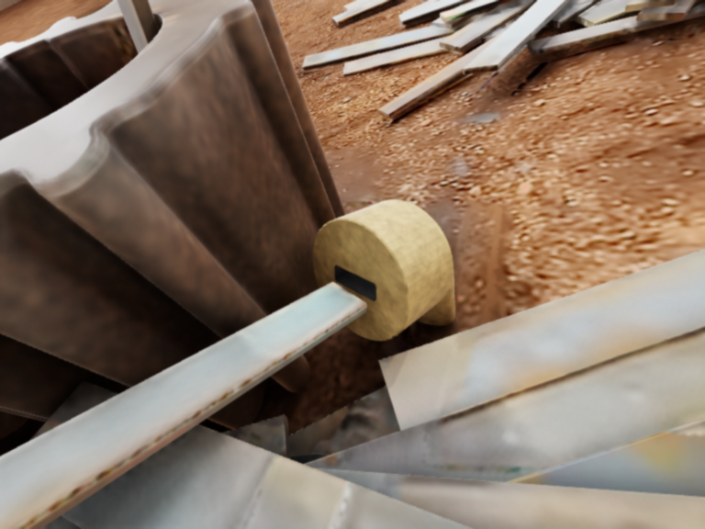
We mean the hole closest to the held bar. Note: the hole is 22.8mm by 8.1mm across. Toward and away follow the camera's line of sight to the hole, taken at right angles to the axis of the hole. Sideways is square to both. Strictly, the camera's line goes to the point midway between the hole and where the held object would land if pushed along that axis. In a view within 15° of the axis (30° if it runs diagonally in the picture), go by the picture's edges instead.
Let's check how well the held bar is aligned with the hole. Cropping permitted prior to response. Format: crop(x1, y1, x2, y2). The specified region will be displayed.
crop(180, 180, 410, 410)
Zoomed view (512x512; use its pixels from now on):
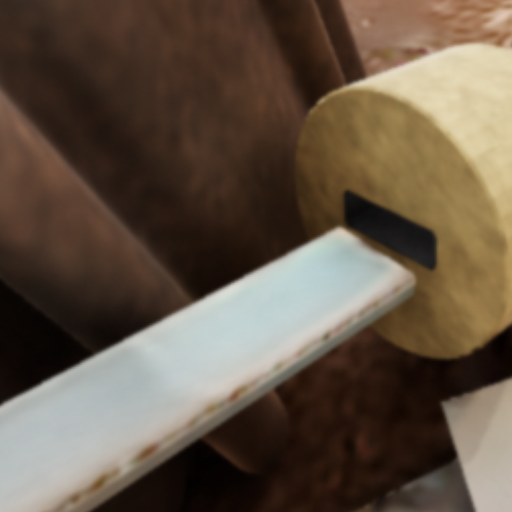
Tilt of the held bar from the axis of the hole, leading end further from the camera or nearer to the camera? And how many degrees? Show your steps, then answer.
If it were straight, the held bar would be seen about 54° from end-on
It's seen about 53° from end-on
Its back end leans 54 - 53 = 1° nearer to the camera, so its leading end points further from the camera
=> further, 1°
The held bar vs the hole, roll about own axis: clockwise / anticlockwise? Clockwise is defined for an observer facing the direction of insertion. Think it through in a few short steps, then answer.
Across its leading end, its midline runs from [336, 235] to [414, 286]
Matched to the hole, that would run from [336, 240] to [415, 281]
So it's rolled about 7° clockwise
=> clockwise
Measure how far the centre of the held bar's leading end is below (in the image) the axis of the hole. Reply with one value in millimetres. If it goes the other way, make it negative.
3.8
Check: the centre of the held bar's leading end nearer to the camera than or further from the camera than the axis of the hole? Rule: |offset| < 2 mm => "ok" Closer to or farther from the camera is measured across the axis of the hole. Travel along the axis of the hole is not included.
nearer
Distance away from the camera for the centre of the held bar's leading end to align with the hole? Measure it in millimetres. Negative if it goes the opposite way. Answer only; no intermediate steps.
3.7
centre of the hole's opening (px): [387, 228]
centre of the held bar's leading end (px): [374, 260]
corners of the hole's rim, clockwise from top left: [346, 191], [432, 232], [431, 269], [348, 225]
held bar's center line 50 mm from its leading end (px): [128, 405]
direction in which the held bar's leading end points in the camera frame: [0.68, -0.34, 0.65]
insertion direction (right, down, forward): [0.69, -0.35, 0.63]
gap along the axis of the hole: 9.2 mm
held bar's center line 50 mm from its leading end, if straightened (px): [125, 406]
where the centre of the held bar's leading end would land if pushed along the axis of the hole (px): [408, 240]
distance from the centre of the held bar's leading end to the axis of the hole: 5.3 mm
